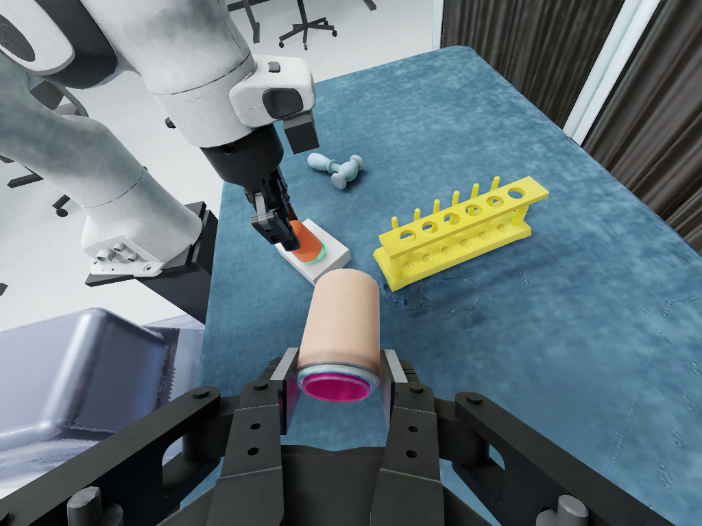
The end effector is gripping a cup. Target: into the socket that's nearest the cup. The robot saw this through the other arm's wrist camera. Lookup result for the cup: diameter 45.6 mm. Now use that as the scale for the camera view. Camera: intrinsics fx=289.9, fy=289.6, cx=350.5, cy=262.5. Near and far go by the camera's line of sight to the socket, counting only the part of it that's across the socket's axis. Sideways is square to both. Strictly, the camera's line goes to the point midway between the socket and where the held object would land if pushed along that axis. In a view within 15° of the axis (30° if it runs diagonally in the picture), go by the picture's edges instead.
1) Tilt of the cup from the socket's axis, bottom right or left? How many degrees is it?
Right, 14 degrees
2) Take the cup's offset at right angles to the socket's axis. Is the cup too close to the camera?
Yes.
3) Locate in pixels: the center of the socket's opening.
(311, 251)
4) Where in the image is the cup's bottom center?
(309, 250)
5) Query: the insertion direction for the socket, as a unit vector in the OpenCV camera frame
[0.17, 0.56, 0.81]
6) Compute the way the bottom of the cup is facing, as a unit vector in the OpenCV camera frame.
[0.41, 0.48, 0.77]
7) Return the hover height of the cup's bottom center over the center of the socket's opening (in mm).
17.1 mm
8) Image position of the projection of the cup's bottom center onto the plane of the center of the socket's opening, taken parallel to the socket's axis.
(312, 256)
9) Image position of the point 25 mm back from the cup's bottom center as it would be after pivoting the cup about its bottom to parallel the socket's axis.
(304, 240)
